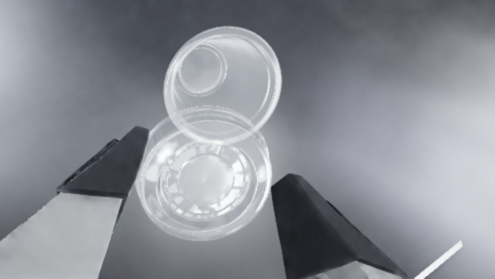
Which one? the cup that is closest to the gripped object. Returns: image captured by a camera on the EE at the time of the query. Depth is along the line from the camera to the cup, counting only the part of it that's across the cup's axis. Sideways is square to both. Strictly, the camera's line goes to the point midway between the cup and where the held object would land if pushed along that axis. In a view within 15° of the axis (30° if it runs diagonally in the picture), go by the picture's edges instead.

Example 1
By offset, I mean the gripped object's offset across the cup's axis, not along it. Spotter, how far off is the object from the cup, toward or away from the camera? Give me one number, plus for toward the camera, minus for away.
-17 mm
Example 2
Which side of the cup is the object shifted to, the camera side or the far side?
The far side, 17 mm.
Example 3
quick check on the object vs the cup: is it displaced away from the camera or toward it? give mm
away from the camera, 17 mm
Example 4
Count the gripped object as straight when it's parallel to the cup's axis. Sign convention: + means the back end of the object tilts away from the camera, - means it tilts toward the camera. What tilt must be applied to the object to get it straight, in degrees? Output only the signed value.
+5
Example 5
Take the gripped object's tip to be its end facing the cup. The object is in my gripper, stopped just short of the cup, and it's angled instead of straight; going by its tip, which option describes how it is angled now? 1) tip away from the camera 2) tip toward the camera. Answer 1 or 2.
1
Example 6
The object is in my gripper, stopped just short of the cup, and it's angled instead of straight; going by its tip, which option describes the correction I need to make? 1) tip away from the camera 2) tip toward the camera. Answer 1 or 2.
2
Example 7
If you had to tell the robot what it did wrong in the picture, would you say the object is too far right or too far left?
I'd say it's too far left.
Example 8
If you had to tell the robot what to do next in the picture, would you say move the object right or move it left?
I'd say move it right.
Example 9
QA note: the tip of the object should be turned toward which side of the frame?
Left
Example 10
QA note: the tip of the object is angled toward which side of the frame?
Right
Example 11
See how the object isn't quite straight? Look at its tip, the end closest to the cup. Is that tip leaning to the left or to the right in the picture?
Right
